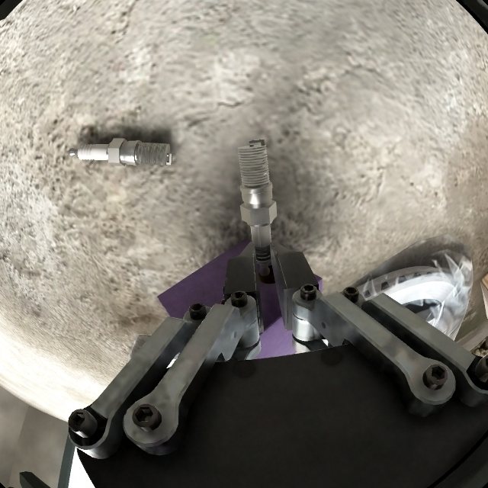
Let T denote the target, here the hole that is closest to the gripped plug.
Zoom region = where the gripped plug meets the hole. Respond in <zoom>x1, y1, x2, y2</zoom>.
<zoom>190, 200, 320, 330</zoom>
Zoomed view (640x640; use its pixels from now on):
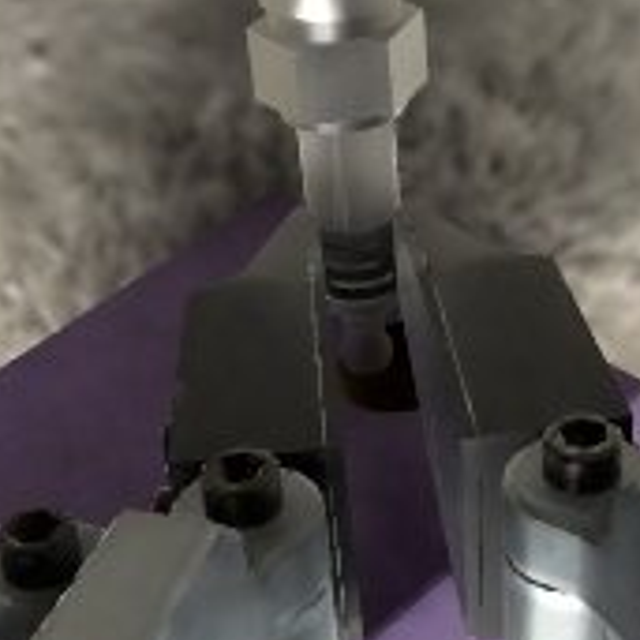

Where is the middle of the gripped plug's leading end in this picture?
(367, 360)

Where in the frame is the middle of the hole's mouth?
(401, 365)

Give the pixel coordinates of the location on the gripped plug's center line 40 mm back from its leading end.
(338, 54)

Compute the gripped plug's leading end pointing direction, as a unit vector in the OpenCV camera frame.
[0.12, 0.86, 0.49]

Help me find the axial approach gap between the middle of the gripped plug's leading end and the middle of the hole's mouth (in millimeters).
1 mm

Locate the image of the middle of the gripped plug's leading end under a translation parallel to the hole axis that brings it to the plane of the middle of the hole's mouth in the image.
(369, 368)

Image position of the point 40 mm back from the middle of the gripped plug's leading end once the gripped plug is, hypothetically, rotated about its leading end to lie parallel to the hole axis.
(303, 75)

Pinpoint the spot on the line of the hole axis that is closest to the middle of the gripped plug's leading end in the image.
(399, 356)

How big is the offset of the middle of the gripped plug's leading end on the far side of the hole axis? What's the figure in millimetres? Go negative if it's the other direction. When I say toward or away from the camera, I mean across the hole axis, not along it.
1

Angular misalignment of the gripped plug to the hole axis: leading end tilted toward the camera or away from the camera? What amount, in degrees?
toward, 5.4 deg

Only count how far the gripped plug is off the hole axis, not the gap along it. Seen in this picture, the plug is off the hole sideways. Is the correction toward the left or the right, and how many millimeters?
Toward the right, 4 mm

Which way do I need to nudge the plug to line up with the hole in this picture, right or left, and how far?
Right, 4 mm

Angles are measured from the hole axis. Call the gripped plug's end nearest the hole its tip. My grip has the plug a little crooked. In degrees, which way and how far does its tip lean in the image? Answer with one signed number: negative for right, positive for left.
5.8°
